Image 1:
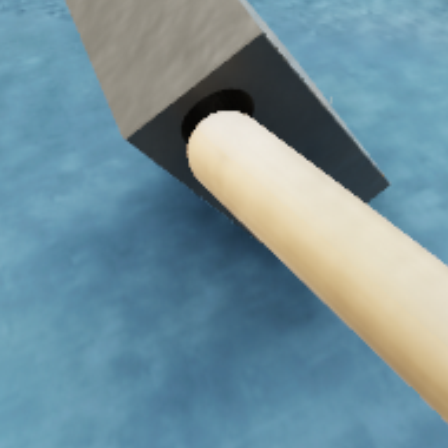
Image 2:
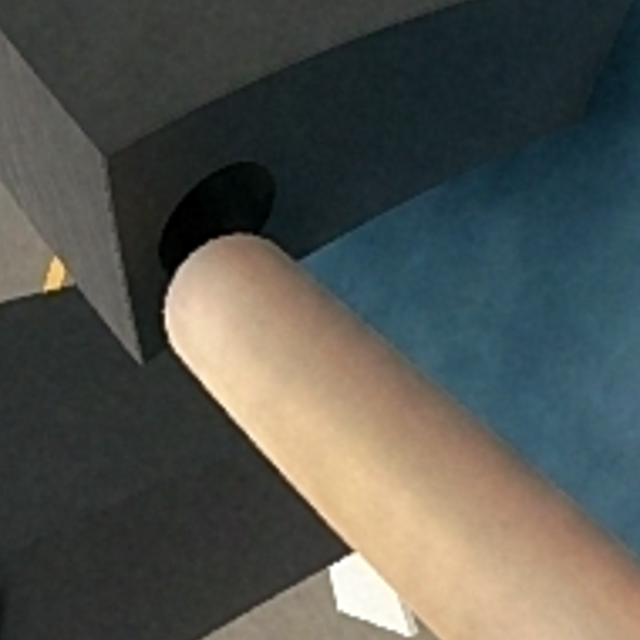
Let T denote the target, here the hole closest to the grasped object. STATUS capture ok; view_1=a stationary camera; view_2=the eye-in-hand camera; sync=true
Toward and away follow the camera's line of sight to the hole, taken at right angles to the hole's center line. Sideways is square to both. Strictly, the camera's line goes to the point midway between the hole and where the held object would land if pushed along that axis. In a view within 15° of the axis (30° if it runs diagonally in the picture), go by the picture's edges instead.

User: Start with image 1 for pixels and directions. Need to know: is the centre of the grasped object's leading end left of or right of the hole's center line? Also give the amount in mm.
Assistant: left, 2.8 mm
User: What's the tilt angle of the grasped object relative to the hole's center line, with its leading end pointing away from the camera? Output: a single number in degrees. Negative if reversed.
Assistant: 8
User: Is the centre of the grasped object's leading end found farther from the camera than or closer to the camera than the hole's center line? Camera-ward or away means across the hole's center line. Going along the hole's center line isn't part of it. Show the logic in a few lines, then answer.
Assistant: Image 1: leading end at (211, 137), hole at (218, 119)
Image 2: leading end at (211, 284), hole at (218, 223)
Let g be the gap along the axis, d the offset away from image 1's camera, and s the offset to the right in image 1
s ≈ -2.8 mm
In image 1 it looks 2.3 mm out along the axis: 0.79 g + 0.62 d + 0.01 s = 2.3
In image 2 it looks 4.8 mm across the axis (down is positive): -0.8 d - 0.6 s = 4.8
Solving: g = 6.0 mm, d = -3.9 mm
Answer: closer
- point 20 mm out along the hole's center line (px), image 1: (263, 198)
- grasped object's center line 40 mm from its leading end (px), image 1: (364, 276)
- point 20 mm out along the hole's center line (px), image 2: (313, 325)
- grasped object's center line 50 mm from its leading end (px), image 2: (475, 550)
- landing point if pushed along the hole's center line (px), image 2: (186, 255)
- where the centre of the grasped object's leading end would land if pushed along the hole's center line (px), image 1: (199, 115)
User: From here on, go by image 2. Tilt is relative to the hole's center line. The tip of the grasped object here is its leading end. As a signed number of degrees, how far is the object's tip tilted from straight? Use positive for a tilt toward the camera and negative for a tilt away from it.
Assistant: -16°
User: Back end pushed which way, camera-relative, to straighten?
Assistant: Away from the camera.
